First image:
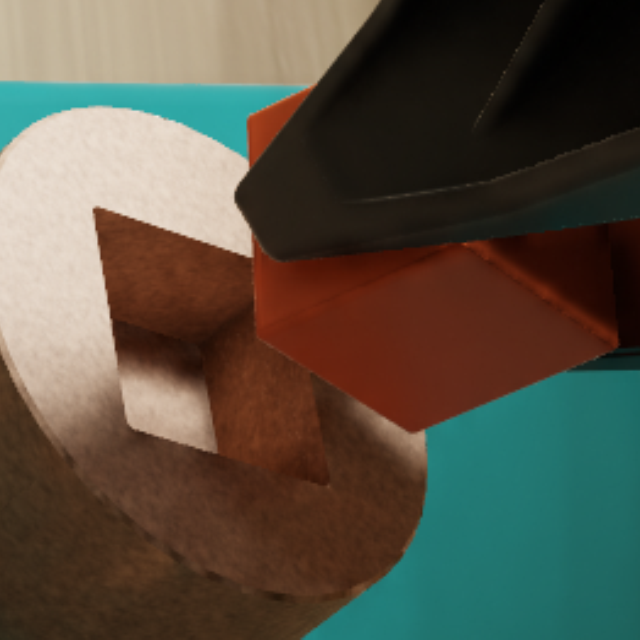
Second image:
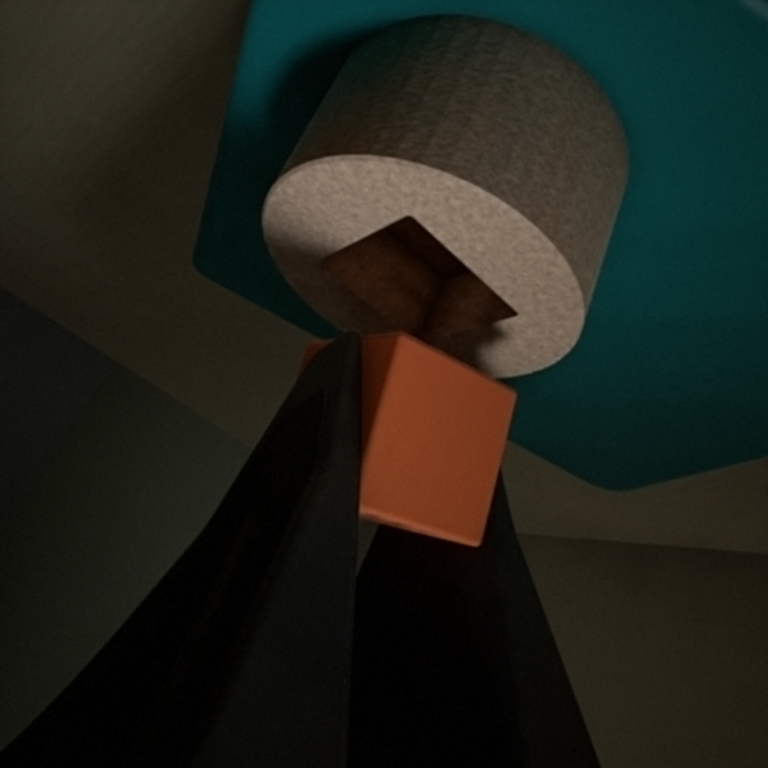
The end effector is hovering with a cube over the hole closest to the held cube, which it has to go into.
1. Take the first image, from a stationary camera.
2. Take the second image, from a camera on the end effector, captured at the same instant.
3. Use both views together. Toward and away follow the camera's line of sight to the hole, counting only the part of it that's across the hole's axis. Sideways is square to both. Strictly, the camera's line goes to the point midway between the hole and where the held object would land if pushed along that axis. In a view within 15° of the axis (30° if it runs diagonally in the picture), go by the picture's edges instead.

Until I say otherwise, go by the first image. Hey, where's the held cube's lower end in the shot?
x=327, y=277
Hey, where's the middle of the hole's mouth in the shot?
x=211, y=346
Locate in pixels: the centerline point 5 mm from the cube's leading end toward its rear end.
x=361, y=261
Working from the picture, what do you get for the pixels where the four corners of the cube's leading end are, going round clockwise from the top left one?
x=242, y=114, x=397, y=218, x=411, y=439, x=252, y=339
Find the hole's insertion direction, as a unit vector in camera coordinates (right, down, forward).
[-0.60, 0.53, 0.60]
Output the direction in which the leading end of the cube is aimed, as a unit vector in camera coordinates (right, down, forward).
[-0.77, 0.37, 0.53]
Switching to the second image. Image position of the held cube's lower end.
x=410, y=364
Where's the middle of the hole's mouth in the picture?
x=414, y=287
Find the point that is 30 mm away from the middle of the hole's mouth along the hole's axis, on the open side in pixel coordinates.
x=357, y=417
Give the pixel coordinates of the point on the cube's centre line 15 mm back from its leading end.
x=389, y=440
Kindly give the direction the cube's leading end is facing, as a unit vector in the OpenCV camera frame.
[0.27, -0.94, 0.21]
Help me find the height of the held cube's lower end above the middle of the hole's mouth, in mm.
15.5
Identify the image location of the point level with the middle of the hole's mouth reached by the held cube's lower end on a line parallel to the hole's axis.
x=437, y=300
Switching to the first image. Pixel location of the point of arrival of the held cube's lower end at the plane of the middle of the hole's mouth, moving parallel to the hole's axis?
x=243, y=345
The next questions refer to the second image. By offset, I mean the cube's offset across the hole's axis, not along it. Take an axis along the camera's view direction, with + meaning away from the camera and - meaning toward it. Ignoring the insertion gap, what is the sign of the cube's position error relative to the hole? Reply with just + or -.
+
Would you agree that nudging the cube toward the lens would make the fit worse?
No
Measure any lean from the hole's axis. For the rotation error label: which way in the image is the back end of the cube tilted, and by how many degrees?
Right, 7°
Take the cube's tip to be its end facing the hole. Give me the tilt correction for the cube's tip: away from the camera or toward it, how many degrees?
Away from the camera, 12°
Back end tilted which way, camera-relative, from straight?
Away from the camera.
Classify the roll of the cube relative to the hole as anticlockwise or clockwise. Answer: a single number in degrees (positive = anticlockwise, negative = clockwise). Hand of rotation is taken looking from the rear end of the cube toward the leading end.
-3
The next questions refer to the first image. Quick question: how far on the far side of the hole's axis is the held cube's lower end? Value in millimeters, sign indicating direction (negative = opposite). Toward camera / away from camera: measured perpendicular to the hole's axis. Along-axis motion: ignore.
+4.8
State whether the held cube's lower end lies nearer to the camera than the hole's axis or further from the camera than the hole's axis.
further
